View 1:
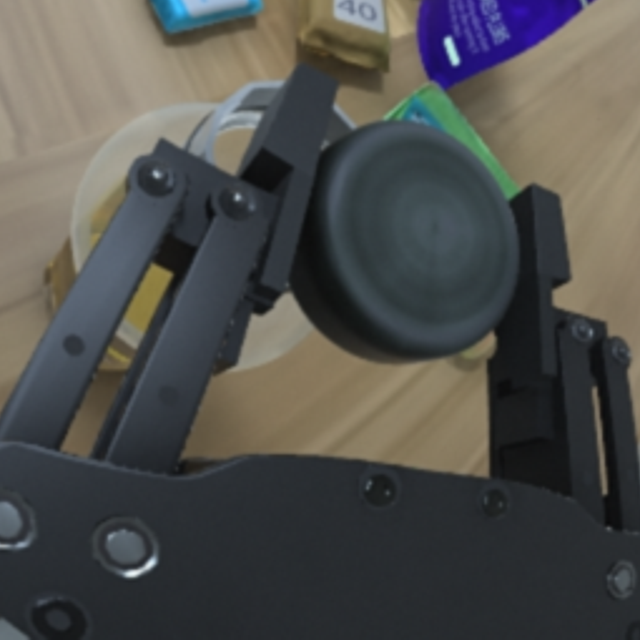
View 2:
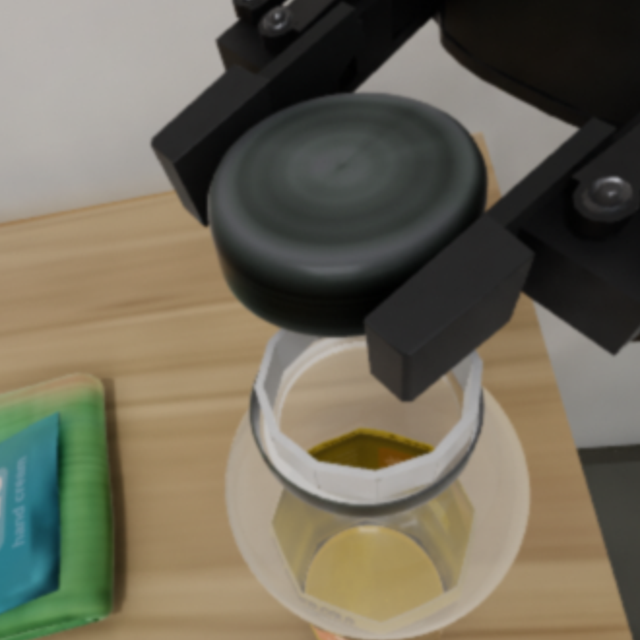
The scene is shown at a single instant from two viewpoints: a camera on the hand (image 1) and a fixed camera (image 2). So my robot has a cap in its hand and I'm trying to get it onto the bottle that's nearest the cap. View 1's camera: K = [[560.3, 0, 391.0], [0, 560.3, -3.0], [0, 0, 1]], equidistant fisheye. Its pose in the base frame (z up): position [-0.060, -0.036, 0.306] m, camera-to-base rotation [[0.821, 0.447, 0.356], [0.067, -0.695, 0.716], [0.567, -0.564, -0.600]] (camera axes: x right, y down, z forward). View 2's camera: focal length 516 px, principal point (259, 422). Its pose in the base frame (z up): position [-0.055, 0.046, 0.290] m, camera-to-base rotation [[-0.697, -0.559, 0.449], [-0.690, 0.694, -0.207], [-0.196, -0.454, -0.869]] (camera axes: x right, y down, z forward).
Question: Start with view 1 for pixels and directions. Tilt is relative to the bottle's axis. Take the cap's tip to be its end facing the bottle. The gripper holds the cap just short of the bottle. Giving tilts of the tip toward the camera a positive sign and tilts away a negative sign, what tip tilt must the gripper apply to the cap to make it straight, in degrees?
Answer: +2°
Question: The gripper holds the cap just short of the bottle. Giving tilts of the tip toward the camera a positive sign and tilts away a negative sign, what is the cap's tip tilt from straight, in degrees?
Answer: -2°
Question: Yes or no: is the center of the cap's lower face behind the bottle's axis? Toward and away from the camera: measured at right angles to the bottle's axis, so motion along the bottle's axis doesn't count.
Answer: Yes
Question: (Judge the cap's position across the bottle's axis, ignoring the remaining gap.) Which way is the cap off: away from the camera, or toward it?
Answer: away
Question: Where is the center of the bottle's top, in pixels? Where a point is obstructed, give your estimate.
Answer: (296, 163)
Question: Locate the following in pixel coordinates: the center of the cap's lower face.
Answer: (389, 247)
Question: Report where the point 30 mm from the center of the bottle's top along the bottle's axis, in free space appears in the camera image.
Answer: (388, 90)
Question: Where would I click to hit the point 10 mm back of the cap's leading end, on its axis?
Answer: (424, 233)
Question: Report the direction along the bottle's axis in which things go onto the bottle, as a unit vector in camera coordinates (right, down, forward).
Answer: [-0.57, 0.56, 0.60]
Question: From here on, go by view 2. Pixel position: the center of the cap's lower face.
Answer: (342, 236)
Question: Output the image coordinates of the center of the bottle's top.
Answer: (364, 374)
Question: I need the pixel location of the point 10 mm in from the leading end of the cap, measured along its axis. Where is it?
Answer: (341, 184)
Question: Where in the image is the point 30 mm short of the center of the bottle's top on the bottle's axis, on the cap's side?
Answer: (359, 227)
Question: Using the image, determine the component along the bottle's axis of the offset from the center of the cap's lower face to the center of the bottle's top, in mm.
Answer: 8.7 mm
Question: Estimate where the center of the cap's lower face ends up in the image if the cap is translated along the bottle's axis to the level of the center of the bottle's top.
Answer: (345, 273)
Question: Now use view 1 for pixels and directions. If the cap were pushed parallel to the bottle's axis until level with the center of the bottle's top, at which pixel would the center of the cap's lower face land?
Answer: (363, 259)
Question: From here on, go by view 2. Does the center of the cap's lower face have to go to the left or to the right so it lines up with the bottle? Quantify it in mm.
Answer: Right, 2.2 mm
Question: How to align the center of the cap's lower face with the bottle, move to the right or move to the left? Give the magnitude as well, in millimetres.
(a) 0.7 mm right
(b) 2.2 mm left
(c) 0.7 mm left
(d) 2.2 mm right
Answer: d
